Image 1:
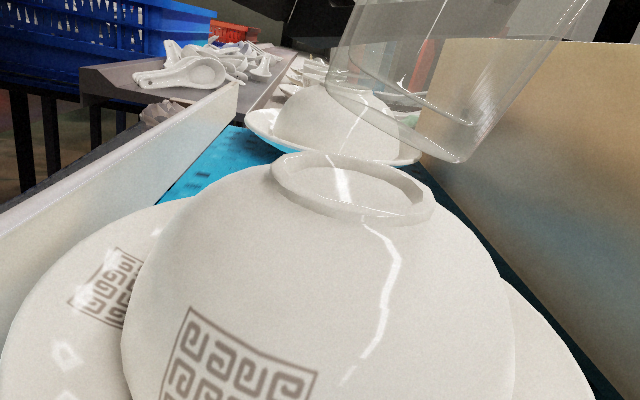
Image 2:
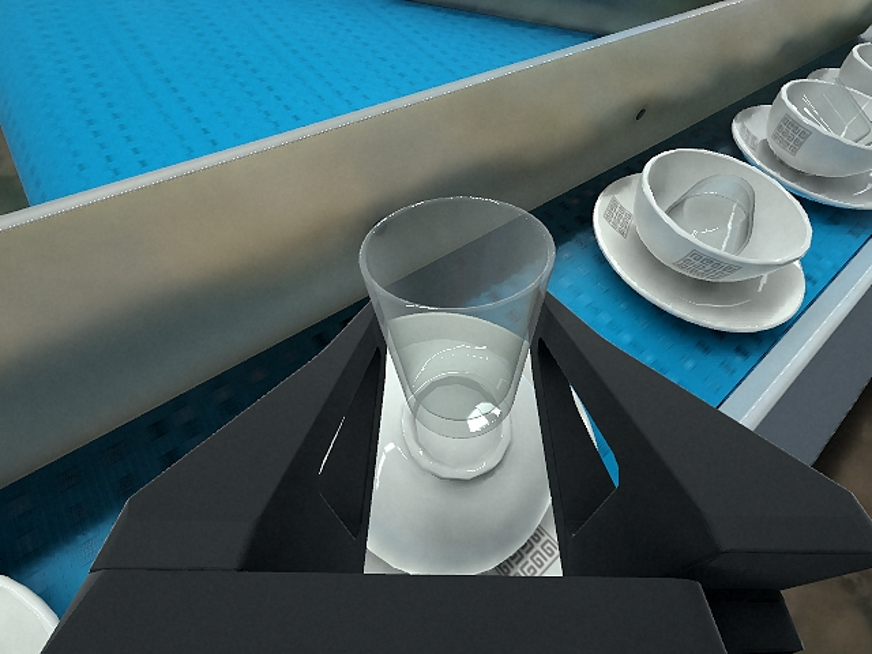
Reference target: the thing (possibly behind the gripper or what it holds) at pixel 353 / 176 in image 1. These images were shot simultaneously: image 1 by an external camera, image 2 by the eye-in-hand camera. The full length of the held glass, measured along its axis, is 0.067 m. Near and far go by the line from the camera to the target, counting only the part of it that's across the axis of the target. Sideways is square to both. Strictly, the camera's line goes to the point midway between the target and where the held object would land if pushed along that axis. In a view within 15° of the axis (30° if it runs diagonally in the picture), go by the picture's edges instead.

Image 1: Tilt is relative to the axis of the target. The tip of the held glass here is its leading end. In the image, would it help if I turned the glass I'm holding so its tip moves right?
Yes

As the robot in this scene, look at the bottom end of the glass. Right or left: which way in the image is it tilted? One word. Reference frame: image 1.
left

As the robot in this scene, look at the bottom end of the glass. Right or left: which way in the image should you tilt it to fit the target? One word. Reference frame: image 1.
right

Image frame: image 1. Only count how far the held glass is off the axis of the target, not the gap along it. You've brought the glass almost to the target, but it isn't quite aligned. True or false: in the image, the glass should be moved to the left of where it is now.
True

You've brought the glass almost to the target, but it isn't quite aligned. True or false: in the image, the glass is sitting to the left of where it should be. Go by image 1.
False

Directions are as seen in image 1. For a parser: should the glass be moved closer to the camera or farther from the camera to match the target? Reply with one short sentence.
It should be moved farther from the camera.

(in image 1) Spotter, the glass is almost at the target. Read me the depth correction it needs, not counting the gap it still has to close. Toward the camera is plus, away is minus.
-1.7 mm
